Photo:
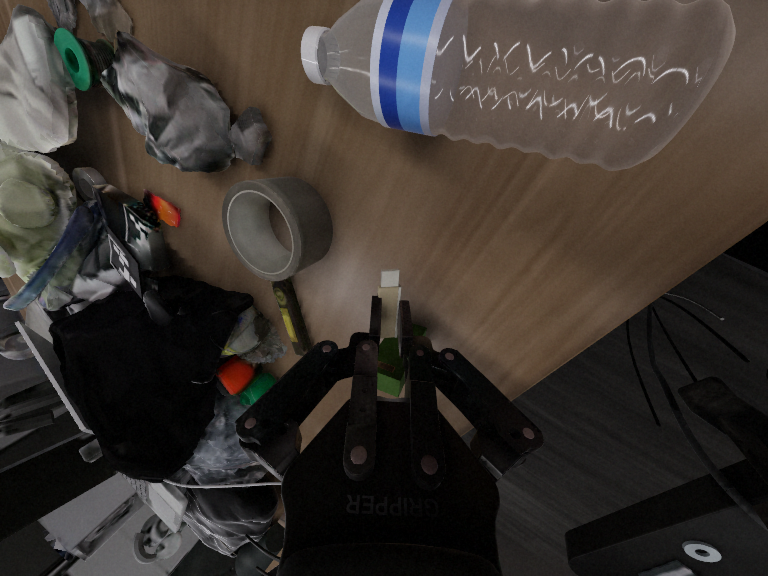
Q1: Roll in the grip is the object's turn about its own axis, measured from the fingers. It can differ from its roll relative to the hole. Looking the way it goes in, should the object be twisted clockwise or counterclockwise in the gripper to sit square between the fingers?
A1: It should be twisted clockwise in the gripper.
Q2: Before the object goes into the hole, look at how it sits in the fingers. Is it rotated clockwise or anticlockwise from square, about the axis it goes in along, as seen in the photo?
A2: It's rotated anticlockwise from square.
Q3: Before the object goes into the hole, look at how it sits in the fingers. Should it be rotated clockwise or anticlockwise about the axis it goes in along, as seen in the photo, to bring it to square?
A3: It should be rotated clockwise.
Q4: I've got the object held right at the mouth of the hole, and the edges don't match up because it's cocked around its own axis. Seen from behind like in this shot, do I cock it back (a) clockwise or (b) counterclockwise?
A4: a
